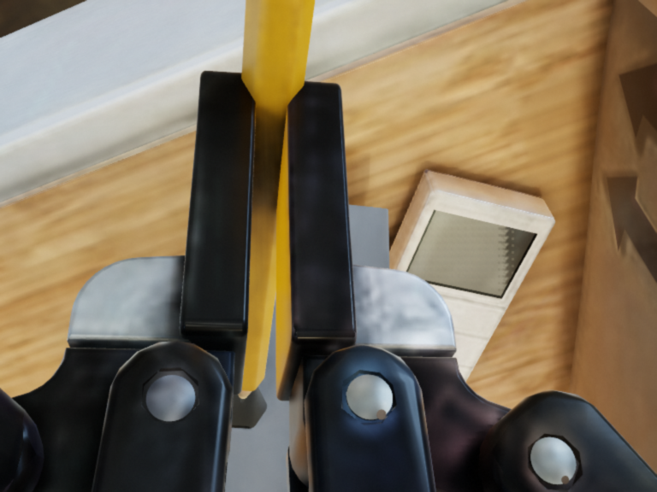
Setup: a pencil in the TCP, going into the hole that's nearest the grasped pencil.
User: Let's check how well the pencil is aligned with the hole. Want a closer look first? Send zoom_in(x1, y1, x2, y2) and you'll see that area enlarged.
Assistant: zoom_in(140, 292, 340, 492)
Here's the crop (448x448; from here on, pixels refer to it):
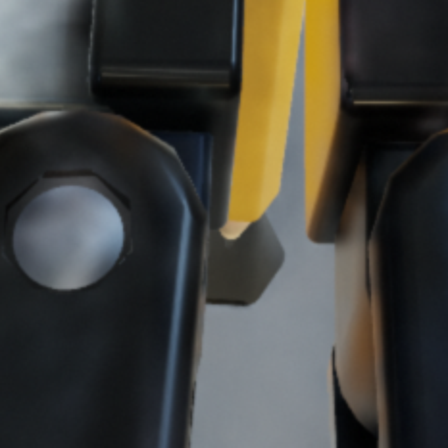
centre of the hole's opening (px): [226, 252]
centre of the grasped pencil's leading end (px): [229, 246]
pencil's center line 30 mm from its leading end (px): [245, 77]
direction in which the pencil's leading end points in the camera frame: [-0.13, 0.63, 0.77]
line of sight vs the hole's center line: 23°
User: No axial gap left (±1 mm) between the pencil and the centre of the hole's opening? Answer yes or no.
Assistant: no
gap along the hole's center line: 0.0086 m
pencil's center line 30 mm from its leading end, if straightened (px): [243, 100]
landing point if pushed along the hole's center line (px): [226, 280]
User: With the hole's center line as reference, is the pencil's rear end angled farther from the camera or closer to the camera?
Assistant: farther
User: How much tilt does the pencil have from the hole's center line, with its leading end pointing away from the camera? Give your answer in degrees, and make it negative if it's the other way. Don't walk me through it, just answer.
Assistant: -4
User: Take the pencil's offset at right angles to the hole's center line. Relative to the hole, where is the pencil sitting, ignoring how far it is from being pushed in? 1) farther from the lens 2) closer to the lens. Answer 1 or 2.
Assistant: 2
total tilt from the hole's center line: 4°
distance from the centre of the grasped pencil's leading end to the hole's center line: 0.0029 m
